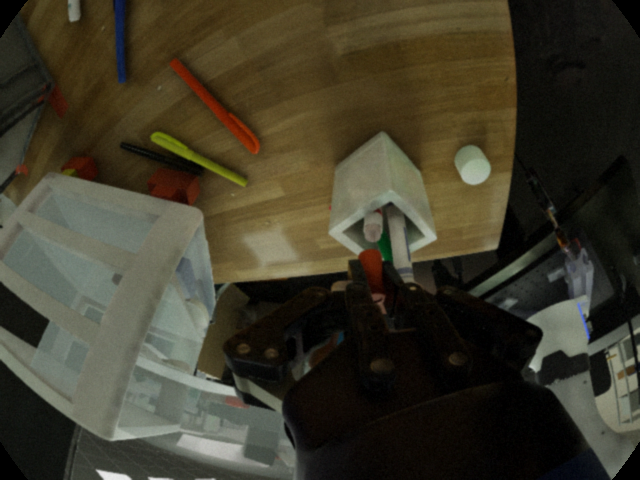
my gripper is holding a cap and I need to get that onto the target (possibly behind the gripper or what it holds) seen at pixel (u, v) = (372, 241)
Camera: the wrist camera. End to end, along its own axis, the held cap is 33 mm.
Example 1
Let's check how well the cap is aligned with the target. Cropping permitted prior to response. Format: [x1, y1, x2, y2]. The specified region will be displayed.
[320, 210, 420, 310]
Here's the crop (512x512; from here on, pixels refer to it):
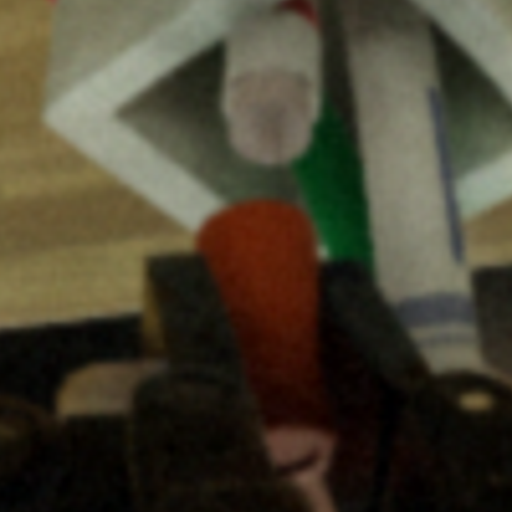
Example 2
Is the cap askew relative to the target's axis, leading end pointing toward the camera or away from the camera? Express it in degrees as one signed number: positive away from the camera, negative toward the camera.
2
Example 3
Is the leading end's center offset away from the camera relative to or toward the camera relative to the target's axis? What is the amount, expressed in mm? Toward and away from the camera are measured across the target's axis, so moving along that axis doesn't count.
toward, 2.5 mm
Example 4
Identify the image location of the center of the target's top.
(270, 159)
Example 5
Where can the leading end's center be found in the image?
(254, 238)
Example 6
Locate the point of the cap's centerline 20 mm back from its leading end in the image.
(271, 365)
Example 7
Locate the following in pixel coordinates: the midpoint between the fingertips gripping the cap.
(254, 324)
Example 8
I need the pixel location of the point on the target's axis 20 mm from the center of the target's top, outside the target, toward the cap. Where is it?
(272, 276)
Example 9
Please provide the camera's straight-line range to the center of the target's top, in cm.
18.7 cm
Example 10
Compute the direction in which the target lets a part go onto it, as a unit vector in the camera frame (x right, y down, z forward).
[0.12, -0.76, 0.64]
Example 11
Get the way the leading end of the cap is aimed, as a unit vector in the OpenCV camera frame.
[0.02, -0.73, 0.68]
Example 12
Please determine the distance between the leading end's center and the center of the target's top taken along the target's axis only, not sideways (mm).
15.6 mm
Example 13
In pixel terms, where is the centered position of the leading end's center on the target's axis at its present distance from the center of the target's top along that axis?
(271, 249)
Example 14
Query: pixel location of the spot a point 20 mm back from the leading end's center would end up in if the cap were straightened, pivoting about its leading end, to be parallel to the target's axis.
(254, 369)
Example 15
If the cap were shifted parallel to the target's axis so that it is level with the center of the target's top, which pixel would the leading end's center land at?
(253, 148)
